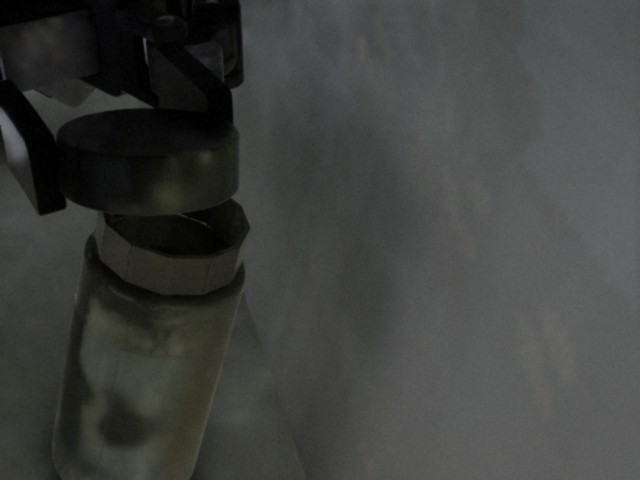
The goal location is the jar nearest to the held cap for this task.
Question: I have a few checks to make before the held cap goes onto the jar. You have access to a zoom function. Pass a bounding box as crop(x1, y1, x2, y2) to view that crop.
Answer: crop(0, 0, 330, 330)
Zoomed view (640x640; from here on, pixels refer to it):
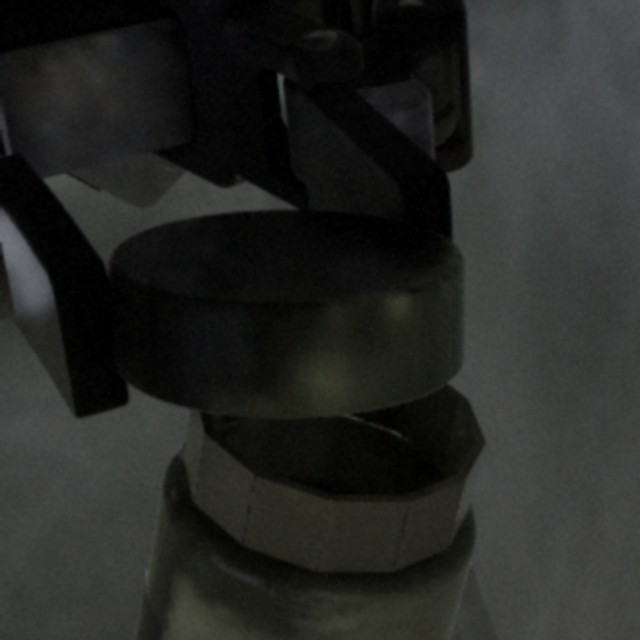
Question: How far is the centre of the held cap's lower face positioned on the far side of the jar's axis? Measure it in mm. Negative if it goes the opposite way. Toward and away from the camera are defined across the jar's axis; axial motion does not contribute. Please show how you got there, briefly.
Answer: Bottom at [292, 360], jar at [342, 415]
Gap along the axis ≈ 7.7 mm
Pushed straight on, it lands at [282, 409]
Its miss has a component of 5.7 px closer to the camera
Scale that way ≈ 4.2 px/mm
Offset = 5.7 / 4.2 = 1.4 mm
So: -1.4
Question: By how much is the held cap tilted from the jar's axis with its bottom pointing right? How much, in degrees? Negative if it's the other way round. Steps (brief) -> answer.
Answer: Bottom at [292, 360]
10 mm back along its center line: [290, 285]
If it were straight, that would be at [304, 294]
The difference has a component of 15.9 px left
At about 8.03 px/mm, that's 15.9 / 8.03 = 2.0 mm
Its rear end leans asin(2.0 / 10) = 12° that way, so its bottom points right
So: 12
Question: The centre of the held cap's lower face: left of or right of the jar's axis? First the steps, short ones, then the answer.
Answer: Bottom at [292, 360], jar at [342, 415]
Gap along the axis ≈ 7.7 mm
Pushed straight on, it lands at [282, 409]
Its miss has a component of 59.5 px left
Scale that way ≈ 7.7 px/mm
Offset = 59.5 / 7.7 = 7.7 mm
So: Left
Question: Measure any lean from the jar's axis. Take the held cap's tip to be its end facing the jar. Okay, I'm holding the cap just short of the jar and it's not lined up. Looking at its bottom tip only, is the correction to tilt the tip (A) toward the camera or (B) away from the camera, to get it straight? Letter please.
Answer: B
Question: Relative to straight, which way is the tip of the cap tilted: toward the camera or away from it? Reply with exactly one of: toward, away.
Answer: toward
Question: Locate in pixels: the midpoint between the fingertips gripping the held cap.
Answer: [275, 300]
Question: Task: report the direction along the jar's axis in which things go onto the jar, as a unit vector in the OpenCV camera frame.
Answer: [-0.24, 0.80, 0.54]
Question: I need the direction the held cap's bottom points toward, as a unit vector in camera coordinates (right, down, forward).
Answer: [-0.04, 0.93, 0.38]
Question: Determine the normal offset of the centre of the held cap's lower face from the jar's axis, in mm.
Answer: 7.8 mm
